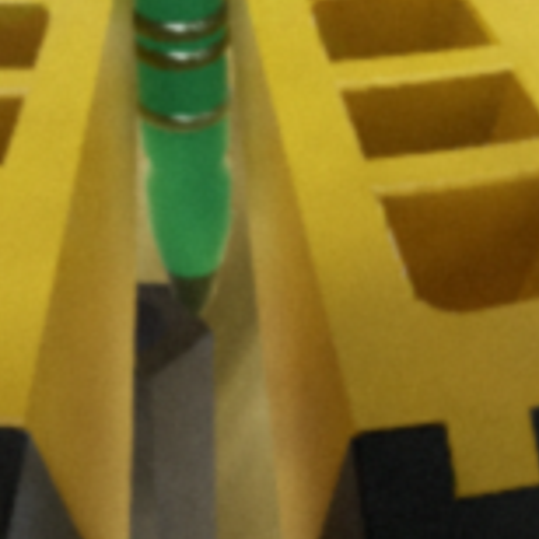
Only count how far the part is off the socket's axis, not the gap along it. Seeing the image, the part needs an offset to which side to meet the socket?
The left
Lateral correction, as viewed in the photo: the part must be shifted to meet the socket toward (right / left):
Left
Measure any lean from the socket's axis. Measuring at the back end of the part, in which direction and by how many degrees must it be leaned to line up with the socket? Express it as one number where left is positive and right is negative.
-2°
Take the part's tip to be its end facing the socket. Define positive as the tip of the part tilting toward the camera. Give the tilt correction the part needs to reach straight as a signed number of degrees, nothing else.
11
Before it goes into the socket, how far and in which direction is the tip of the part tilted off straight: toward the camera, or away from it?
11° away from the camera
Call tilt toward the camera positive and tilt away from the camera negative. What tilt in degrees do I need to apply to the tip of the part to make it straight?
+11°
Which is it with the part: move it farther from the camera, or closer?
Move it farther from the camera, 2.6 mm.
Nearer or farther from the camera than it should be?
nearer
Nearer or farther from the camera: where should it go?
farther
